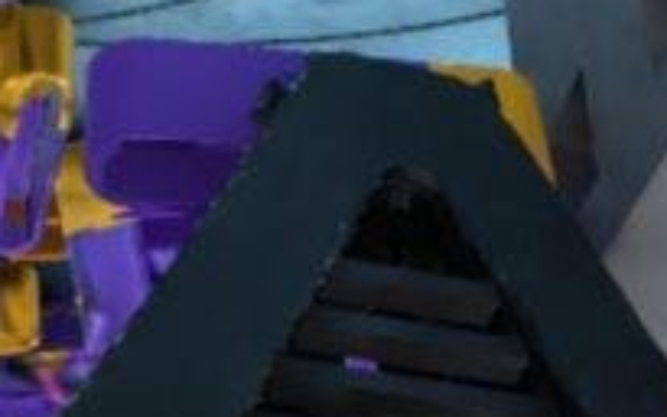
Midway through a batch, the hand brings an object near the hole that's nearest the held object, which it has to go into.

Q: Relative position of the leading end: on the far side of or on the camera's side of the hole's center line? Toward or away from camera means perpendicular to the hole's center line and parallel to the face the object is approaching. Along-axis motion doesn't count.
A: camera's side
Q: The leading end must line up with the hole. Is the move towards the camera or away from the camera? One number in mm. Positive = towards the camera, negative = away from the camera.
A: -3.0
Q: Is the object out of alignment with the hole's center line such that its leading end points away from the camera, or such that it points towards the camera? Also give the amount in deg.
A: away, 3°
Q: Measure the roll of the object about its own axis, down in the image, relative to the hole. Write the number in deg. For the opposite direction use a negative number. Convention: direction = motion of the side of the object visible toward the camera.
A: -1
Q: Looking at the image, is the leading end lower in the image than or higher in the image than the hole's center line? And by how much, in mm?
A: 0.0 mm
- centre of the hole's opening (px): [569, 158]
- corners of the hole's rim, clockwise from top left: [581, 67], [598, 177], [556, 250], [542, 142]
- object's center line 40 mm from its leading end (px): [87, 117]
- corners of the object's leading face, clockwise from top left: [545, 82], [568, 182], [541, 230], [521, 130]
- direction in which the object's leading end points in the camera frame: [0.98, 0.09, 0.17]
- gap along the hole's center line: 3.4 mm
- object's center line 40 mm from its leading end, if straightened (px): [88, 92]
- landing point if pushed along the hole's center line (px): [580, 160]
